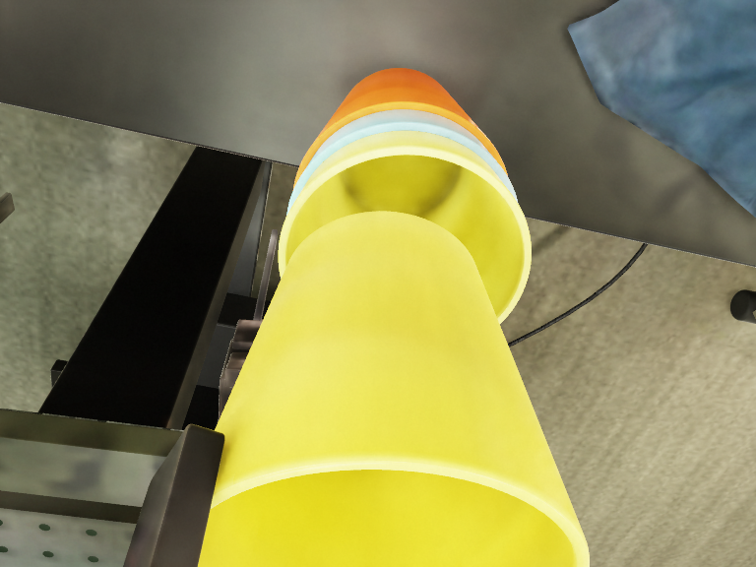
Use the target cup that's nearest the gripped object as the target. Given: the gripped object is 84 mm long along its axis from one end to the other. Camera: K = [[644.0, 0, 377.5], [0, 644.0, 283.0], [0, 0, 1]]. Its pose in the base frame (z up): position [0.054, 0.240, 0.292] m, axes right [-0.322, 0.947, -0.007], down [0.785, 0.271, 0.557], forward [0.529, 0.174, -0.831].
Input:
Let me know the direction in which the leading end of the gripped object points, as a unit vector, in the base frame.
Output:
[-0.12, -0.03, -0.99]
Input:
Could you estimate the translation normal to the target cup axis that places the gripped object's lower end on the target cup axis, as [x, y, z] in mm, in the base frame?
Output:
[0.6, 7.7, 0.0]
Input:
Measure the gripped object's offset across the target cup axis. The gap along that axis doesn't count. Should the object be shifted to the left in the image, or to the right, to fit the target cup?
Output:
It should be shifted to the right.
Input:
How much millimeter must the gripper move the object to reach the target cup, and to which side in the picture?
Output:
7.0 mm to the right
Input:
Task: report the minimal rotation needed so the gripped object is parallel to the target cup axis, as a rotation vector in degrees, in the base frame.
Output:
[2, -7, 0]
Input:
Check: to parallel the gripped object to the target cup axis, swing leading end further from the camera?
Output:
yes
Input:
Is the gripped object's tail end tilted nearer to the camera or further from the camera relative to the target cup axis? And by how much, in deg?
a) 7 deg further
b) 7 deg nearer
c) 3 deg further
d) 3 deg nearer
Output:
a
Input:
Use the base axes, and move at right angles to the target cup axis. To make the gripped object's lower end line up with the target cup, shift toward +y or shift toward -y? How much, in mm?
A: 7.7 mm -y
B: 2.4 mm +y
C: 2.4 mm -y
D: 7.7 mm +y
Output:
D
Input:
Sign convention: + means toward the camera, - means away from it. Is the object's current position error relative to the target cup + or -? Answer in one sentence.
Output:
The error is +.
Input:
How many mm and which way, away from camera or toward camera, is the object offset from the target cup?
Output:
3.2 mm toward the camera.
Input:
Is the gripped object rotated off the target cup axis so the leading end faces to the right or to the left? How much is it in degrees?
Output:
right, 1 deg
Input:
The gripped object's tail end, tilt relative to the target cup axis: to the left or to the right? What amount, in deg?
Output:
left, 1 deg
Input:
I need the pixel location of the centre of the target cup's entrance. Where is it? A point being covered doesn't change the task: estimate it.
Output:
(404, 266)
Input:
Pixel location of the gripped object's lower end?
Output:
(381, 288)
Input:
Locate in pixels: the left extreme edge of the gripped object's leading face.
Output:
(285, 289)
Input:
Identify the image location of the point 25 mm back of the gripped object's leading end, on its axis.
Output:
(380, 352)
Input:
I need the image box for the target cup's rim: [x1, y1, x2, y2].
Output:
[285, 155, 524, 357]
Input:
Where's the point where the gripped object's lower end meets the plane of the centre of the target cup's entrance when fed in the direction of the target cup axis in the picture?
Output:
(381, 258)
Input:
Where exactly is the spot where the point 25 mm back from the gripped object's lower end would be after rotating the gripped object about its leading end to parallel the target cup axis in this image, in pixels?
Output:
(381, 343)
